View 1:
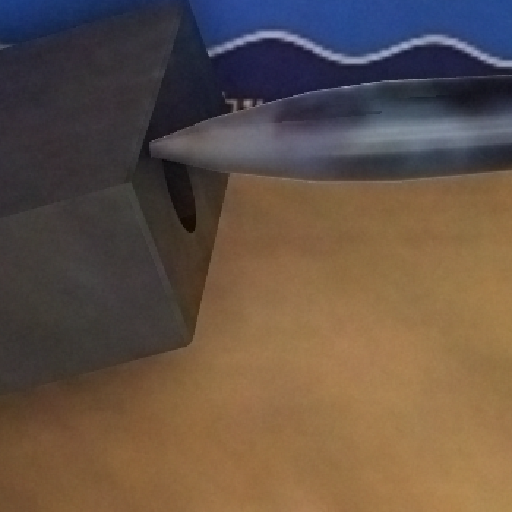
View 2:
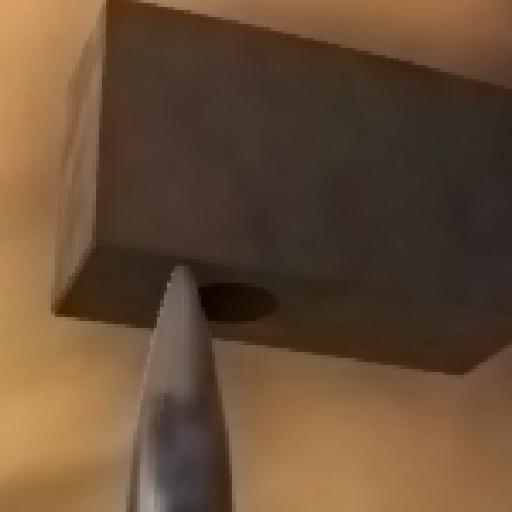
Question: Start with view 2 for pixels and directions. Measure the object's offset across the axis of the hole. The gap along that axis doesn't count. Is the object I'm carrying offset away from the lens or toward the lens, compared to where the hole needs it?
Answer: It's offset toward the lens.
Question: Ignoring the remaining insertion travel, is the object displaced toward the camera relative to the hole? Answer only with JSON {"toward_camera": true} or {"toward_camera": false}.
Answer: {"toward_camera": true}
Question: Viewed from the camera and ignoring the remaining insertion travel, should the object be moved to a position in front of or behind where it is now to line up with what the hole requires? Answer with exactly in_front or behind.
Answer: behind
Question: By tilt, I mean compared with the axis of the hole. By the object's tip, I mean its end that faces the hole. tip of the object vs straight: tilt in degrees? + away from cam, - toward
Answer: -16°
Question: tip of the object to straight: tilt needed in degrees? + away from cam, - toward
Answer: +16°
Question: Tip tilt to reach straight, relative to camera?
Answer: 16° away from the camera.
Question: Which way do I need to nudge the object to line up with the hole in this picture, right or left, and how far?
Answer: Right, 4.7 mm
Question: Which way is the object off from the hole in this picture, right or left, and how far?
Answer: Left, 4.7 mm
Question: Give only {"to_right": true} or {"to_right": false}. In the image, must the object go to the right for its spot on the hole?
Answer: {"to_right": true}
